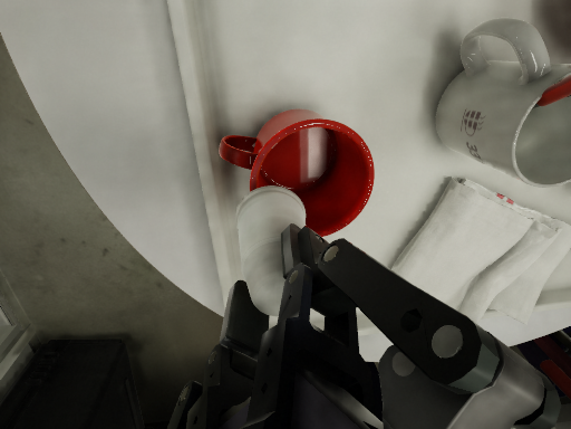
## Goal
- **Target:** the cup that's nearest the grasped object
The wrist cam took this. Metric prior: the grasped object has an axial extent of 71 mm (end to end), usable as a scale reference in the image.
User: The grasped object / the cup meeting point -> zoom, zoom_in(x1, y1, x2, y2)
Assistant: zoom_in(90, 60, 400, 370)
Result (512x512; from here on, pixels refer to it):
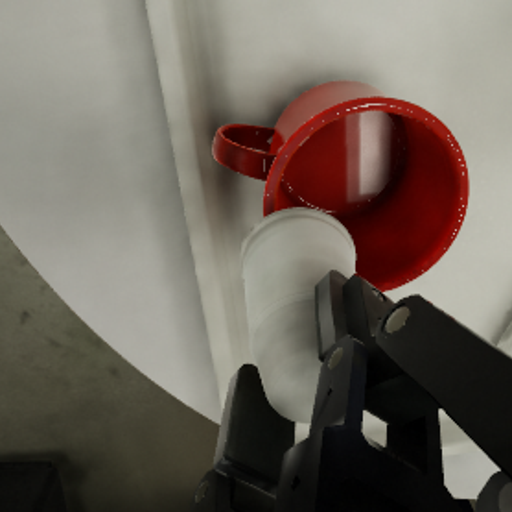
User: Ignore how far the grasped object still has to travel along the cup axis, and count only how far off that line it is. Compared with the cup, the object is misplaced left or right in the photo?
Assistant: Left
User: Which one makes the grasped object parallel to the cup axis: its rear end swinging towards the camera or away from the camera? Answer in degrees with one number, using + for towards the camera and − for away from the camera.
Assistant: 4
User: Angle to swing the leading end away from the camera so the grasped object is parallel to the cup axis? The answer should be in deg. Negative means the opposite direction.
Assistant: 4
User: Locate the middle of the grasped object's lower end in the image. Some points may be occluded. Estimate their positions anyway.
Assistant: [297, 259]
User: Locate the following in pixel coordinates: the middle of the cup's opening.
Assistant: [370, 207]
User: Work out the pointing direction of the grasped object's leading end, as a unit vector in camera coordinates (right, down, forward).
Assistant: [-0.12, -0.52, 0.84]
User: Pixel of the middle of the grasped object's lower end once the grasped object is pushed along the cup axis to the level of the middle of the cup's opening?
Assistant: [293, 230]
